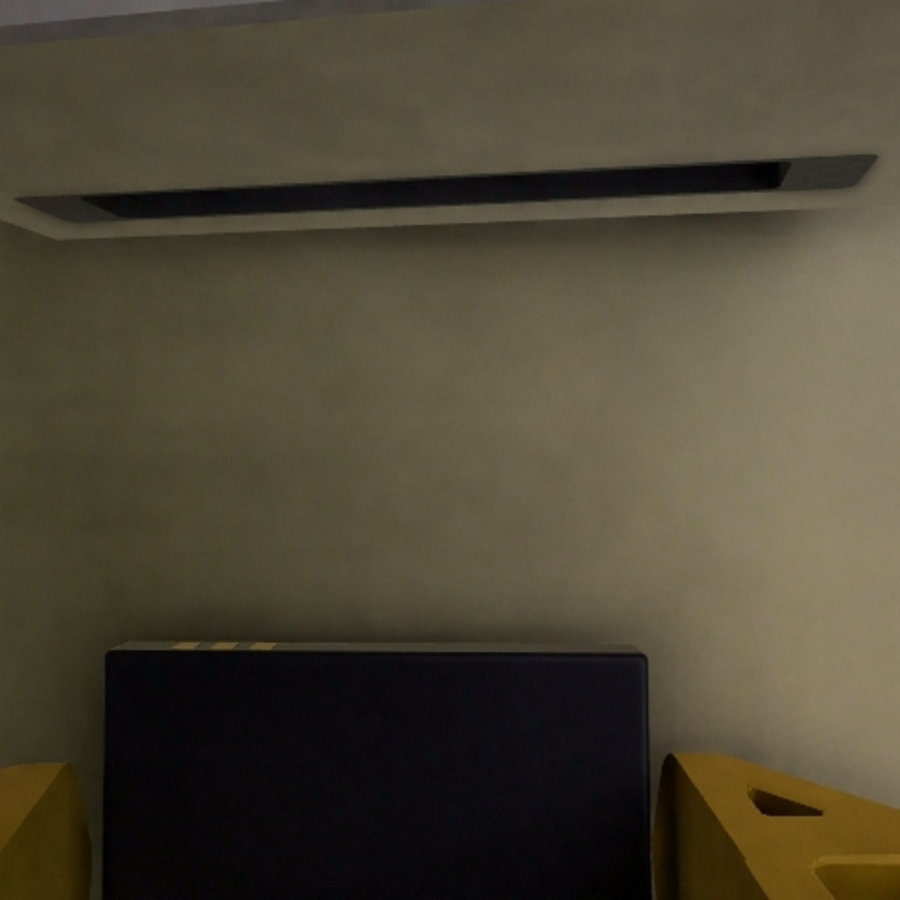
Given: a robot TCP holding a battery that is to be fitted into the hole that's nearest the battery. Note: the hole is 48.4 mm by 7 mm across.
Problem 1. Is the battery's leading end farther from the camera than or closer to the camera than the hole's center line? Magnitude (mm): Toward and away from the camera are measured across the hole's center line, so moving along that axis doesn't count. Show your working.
Leading end at (374, 645), hole at (418, 193)
Gap along the axis ≈ 35.4 mm
Pushed straight in, it lands at (377, 250)
Its miss has a component of 56.9 px farther from the camera
Scale that way ≈ 2.7 px/mm
Offset = 56.9 / 2.7 = 21.1 mm
Answer: 21.1 mm farther
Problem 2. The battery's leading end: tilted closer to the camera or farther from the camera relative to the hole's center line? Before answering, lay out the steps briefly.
If it were straight, the battery would be seen about 101° from end-on
It's seen about 98° from end-on
Its back end leans 101 - 98 = 3° closer to the camera, so its leading end points farther from the camera
Answer: farther
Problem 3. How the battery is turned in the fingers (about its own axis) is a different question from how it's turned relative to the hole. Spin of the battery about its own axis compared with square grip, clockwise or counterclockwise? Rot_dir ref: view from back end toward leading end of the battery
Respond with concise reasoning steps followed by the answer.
Across its leading end, its midline runs from (114, 644) to (643, 647)
Square in the fingers, that would run from (106, 647) to (639, 643)
So it's rolled about 5° counterclockwise
Answer: counterclockwise
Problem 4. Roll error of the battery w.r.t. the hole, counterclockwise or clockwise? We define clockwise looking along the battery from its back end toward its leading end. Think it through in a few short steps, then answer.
Across its leading end, its midline runs from (114, 644) to (643, 647)
Matched to the hole, that would run from (130, 638) to (647, 653)
So it's rolled about 9° clockwise
Answer: clockwise
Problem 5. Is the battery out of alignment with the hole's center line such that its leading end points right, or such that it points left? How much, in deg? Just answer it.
1° left
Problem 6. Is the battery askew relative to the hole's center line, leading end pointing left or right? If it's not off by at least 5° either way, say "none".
none
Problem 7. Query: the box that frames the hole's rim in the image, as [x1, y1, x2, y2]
[75, 160, 793, 218]
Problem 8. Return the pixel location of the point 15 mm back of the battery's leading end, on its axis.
(375, 815)
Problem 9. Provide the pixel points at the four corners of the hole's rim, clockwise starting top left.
(75, 197), (793, 160), (778, 189), (123, 218)
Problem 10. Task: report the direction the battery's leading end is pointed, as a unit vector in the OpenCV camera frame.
[0.00, -1.00, 0.05]
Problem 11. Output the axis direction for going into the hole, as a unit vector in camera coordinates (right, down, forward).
[0.01, -1.00, 0.01]
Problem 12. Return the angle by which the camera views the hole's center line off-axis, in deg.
76
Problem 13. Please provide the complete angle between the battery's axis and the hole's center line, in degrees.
2
